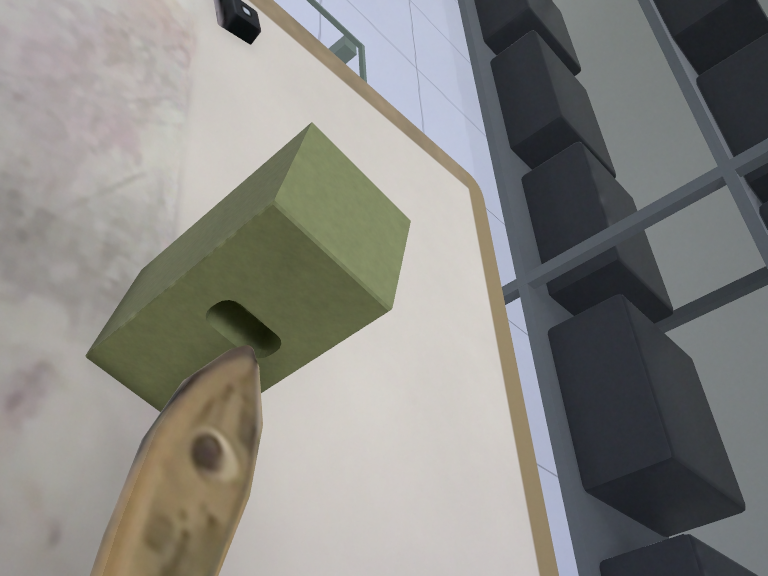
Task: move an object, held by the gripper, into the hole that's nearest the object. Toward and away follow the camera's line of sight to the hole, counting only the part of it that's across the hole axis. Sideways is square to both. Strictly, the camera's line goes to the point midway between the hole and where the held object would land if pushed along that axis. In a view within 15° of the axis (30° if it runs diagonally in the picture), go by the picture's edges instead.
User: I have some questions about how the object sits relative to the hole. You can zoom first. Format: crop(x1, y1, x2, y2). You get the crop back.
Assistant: crop(120, 160, 470, 510)
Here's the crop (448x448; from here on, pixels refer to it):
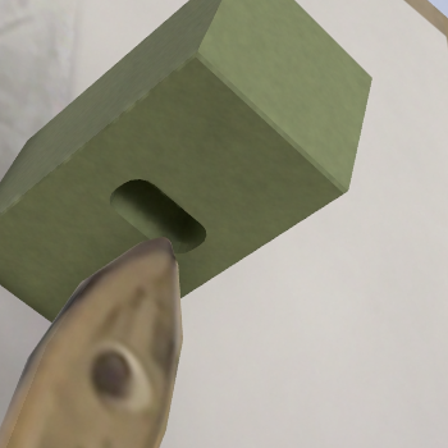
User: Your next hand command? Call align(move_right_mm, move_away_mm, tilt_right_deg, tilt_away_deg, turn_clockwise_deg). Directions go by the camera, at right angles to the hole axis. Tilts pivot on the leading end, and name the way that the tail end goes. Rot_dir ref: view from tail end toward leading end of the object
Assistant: align(-2.1, 5.2, -1, 3, 0)
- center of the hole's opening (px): x=158, y=217
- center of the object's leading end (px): x=159, y=243
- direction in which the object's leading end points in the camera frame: [0.10, -0.58, 0.81]
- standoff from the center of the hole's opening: 1.10 cm
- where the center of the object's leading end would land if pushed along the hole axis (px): x=176, y=203
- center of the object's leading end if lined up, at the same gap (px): x=140, y=258
